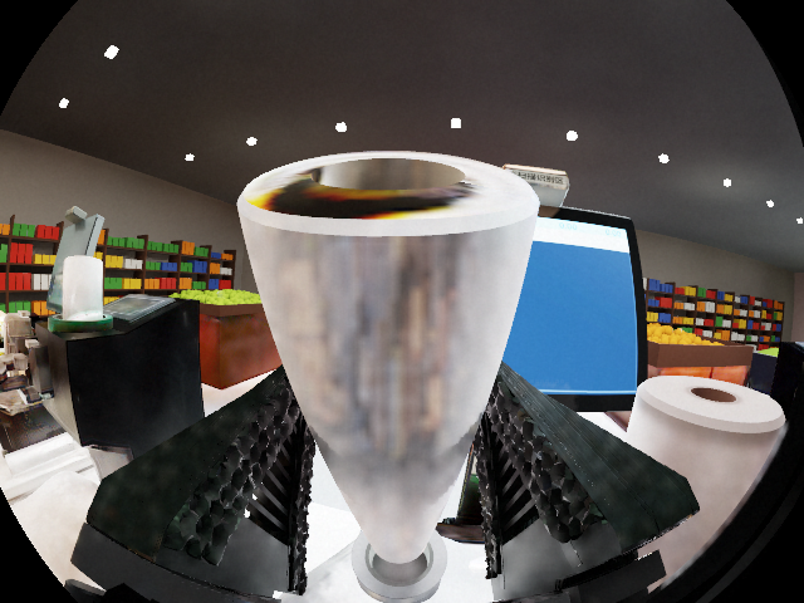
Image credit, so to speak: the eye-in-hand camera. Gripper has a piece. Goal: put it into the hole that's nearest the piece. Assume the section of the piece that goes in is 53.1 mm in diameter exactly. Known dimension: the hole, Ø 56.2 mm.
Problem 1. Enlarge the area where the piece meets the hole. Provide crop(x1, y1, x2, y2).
crop(270, 363, 510, 603)
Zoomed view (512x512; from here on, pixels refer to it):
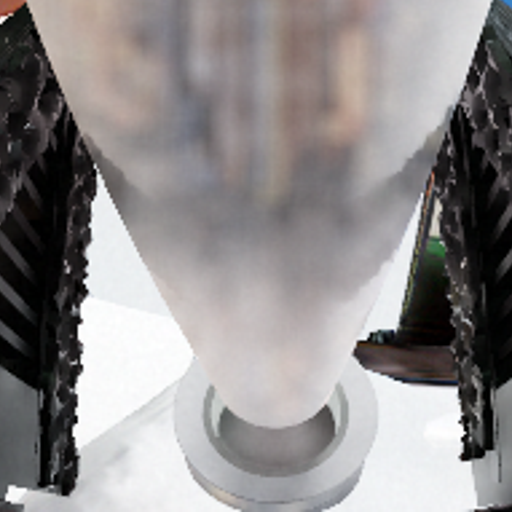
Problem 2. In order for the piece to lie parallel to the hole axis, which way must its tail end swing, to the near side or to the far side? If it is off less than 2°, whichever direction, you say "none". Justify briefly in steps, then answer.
Leading end at [274, 372]
50 mm back along its center line: [273, 351]
If it were straight, that would be at [272, 332]
The difference has a component of 18.5 px to the near side
At about 2.29 px/mm, that's 18.5 / 2.29 = 8.1 mm
Its tail end leans asin(8.1 / 50) = 9° that way, so its leading end points to the far side
So: Far side
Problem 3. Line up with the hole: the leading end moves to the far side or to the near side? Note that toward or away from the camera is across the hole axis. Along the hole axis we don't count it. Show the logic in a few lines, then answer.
Leading end at [274, 372], hole at [275, 412]
Gap along the axis ≈ 7.0 mm
Pushed straight in, it lands at [275, 377]
Its miss has a component of 34.6 px to the far side
Scale that way ≈ 1.97 px/mm
Offset = 34.6 / 1.97 = 17.6 mm
So: Near side
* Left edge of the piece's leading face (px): [213, 374]
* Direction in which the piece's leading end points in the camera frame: [0.00, 0.81, 0.58]
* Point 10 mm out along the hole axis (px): [275, 406]
